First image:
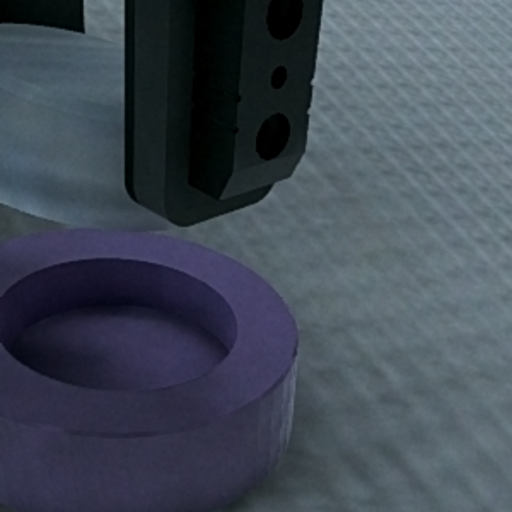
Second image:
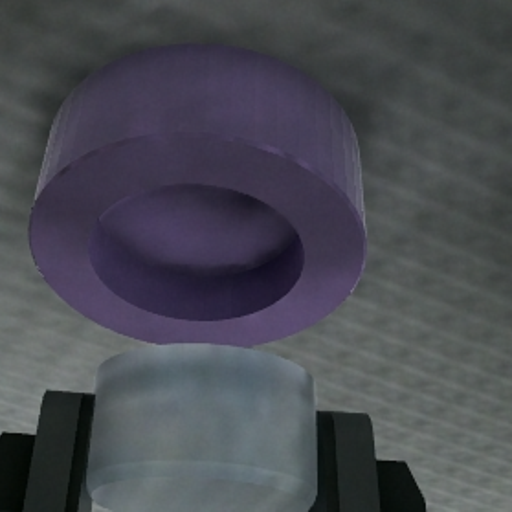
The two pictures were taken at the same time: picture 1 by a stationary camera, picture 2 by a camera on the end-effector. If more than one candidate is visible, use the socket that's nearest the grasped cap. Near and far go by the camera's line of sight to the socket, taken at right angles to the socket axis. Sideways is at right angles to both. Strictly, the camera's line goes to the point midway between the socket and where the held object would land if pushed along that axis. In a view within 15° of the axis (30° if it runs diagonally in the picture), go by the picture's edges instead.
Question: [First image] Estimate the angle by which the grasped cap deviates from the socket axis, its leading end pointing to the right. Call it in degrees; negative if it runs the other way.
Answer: -8
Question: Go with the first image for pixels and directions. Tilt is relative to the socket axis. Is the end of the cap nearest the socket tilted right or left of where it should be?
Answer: left
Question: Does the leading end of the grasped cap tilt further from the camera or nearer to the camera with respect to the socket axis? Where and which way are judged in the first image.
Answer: nearer
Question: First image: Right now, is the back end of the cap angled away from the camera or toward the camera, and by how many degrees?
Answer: Away from the camera, 9 degrees
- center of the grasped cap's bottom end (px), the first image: [85, 182]
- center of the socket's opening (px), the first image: [121, 320]
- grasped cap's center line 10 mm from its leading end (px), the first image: [90, 114]
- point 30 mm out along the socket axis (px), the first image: [110, 151]
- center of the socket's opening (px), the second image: [195, 258]
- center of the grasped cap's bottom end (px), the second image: [204, 385]
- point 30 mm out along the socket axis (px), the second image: [182, 425]
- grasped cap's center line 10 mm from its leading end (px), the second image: [201, 454]
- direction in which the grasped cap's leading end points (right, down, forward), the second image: [0.06, -0.88, 0.47]
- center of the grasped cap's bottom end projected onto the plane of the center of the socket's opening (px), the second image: [212, 251]
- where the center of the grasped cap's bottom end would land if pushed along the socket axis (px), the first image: [97, 318]
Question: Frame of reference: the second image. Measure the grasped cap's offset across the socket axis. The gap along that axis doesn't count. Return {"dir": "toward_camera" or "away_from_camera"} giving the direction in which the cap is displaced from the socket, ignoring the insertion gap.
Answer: {"dir": "toward_camera"}
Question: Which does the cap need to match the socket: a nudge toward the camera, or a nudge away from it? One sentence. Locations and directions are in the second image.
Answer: It needs a nudge away from the camera.
